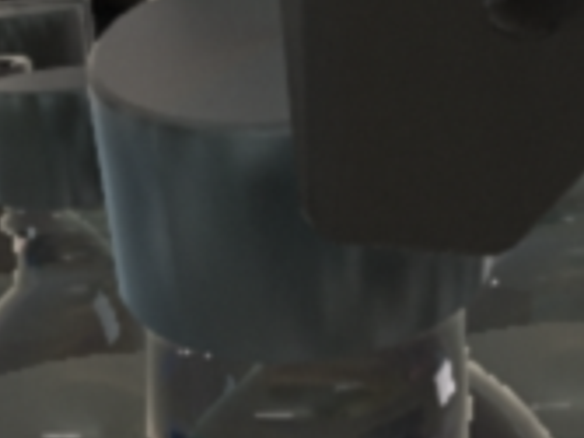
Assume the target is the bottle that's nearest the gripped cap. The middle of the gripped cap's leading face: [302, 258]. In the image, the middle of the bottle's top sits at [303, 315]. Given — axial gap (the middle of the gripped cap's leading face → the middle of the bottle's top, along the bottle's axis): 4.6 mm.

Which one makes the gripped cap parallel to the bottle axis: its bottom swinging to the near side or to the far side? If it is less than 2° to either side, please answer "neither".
Near side
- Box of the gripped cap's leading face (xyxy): [118, 170, 493, 363]
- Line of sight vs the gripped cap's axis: 60°
